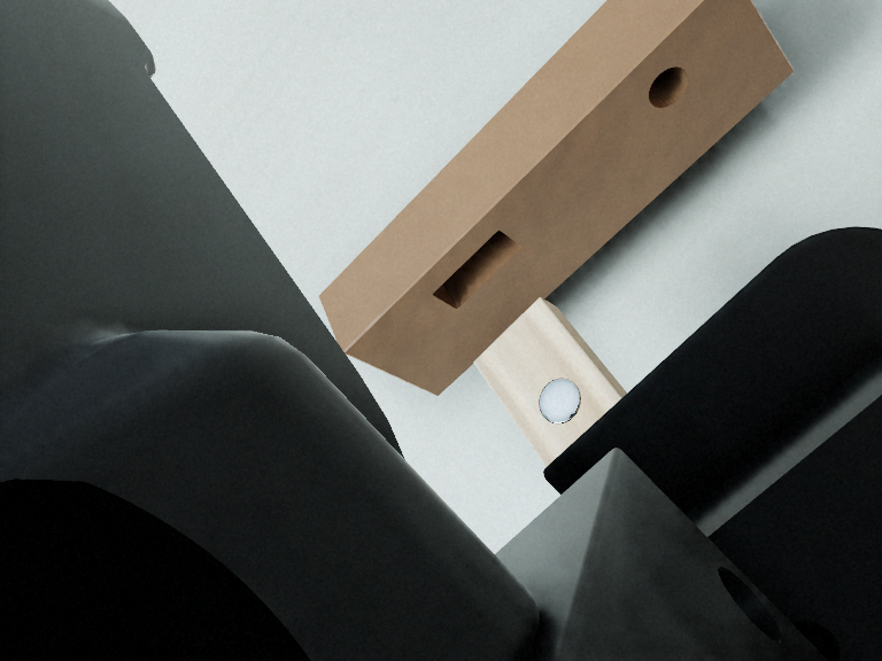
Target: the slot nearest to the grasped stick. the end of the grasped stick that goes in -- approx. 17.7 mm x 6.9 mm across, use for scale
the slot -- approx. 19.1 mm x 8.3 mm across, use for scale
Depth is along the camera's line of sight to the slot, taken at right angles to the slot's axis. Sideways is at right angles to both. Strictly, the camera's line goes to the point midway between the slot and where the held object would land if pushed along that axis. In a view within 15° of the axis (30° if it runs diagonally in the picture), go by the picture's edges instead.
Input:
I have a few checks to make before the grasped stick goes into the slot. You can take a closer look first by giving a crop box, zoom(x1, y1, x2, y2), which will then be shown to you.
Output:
zoom(270, 160, 600, 490)
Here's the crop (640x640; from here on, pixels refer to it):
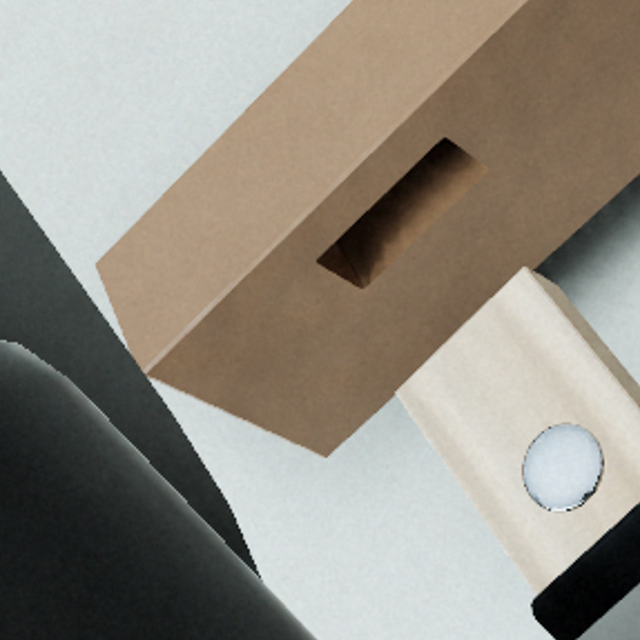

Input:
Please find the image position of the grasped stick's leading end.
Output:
[475, 338]

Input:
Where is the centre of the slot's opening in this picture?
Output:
[402, 215]

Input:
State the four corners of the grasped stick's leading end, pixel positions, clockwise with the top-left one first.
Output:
[392, 391], [524, 263], [557, 284], [429, 407]

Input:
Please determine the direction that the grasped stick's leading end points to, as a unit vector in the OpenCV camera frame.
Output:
[-0.47, -0.68, 0.56]

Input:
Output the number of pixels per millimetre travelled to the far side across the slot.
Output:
6.5

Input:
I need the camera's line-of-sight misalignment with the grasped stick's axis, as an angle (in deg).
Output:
59

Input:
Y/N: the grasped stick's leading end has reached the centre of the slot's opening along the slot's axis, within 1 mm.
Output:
No

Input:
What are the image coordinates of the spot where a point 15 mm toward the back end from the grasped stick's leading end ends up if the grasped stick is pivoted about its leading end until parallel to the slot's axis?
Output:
[543, 450]

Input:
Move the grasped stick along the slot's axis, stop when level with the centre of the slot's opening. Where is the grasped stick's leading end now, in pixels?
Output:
[394, 205]

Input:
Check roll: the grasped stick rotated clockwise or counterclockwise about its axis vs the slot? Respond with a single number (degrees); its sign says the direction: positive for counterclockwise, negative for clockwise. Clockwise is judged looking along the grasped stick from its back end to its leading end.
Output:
-1

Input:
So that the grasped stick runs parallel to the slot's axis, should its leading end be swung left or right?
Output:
Right

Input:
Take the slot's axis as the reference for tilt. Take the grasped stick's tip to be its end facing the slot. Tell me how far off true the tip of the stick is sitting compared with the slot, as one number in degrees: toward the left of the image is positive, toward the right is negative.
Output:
5°

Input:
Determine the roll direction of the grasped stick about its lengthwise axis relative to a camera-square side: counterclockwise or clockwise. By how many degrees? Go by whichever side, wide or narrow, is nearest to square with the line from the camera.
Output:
14° counterclockwise

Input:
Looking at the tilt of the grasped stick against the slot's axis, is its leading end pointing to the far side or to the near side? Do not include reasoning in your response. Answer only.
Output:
Near side

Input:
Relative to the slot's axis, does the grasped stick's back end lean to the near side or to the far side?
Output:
Far side

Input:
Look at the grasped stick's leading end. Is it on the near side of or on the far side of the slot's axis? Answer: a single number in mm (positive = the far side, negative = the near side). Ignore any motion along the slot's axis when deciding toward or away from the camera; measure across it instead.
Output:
-2.0

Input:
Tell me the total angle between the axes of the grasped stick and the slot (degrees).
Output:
8
